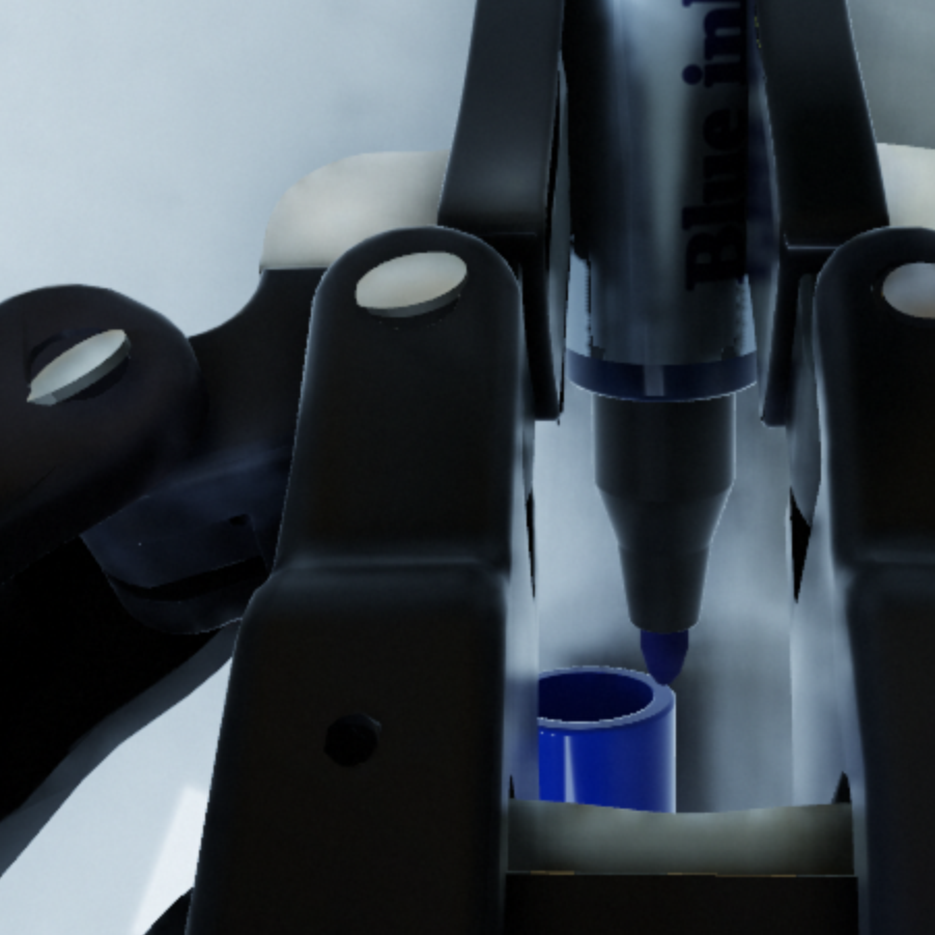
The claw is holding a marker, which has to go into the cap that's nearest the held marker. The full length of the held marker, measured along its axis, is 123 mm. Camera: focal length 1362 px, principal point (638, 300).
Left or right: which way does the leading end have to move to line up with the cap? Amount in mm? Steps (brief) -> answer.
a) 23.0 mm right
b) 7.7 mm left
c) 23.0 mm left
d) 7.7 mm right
Leading end at (664, 684), cap at (584, 696)
Gap along the axis ≈ 2.3 mm
Pushed straight in, it lands at (664, 708)
Its miss has a component of 79.8 px right
Scale that way ≈ 10.36 px/mm
Offset = 79.8 / 10.36 = 7.7 mm
Answer: b

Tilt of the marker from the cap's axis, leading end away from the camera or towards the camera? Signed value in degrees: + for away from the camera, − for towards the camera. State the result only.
10

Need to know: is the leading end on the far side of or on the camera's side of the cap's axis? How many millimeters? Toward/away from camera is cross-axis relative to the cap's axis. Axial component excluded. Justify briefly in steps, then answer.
Leading end at (664, 684), cap at (584, 696)
Gap along the axis ≈ 2.3 mm
Pushed straight in, it lands at (664, 708)
Its miss has a component of 13.4 px towards the camera
Scale that way ≈ 3.74 px/mm
Offset = 13.4 / 3.74 = 3.6 mm
Answer: 3.6 mm to the camera's side
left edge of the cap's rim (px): (514, 697)
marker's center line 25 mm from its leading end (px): (663, 434)
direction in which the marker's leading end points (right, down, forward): [0.01, 0.97, 0.23]
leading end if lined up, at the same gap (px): (584, 672)
